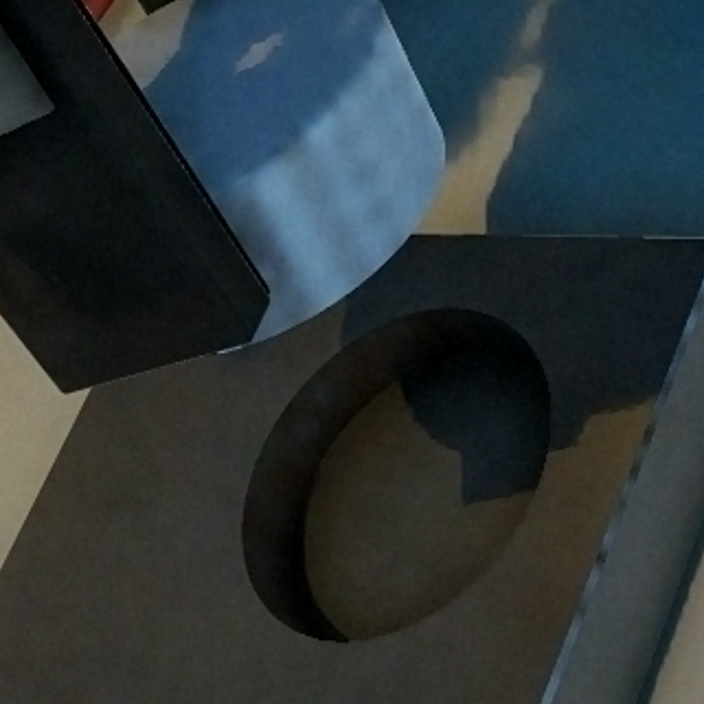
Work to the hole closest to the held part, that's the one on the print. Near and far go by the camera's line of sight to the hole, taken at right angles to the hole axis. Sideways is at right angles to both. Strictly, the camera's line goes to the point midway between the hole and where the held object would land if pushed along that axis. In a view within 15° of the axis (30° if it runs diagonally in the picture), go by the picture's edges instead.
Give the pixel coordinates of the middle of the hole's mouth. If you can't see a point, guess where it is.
[388, 467]
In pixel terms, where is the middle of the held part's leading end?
[260, 215]
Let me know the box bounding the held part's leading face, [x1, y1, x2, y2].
[85, 88, 445, 358]
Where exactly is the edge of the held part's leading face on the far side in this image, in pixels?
[180, 156]
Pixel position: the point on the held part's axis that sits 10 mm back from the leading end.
[213, 136]
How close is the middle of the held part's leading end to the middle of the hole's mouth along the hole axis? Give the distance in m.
0.0305 m
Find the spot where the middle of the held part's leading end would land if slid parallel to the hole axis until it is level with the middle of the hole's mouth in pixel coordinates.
[429, 369]
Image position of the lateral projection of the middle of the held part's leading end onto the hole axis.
[209, 323]
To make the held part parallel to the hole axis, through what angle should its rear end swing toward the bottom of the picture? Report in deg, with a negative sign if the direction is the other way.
15
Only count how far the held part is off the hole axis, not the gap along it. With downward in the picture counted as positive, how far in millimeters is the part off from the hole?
-11.2 mm
